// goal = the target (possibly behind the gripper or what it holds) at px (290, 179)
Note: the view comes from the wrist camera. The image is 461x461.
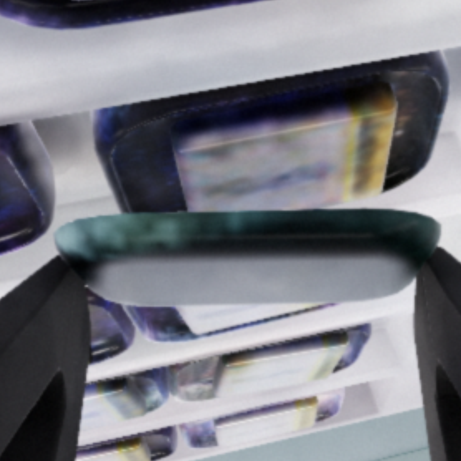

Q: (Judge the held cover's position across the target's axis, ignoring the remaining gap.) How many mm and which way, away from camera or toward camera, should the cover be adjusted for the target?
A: 2 mm away from the camera.

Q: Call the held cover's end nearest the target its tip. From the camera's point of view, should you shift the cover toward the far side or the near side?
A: The far side

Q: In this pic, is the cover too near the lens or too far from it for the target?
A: Too near

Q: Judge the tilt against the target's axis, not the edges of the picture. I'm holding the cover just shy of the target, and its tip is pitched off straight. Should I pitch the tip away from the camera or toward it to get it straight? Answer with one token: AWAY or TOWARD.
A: AWAY

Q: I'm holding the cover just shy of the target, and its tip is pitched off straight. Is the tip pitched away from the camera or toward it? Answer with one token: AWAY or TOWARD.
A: TOWARD

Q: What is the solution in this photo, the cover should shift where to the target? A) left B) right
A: B

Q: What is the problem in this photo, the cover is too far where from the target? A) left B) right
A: A

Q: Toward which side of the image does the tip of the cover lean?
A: Right

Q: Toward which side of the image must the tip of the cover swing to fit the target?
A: Left

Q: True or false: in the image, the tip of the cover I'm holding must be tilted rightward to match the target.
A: False
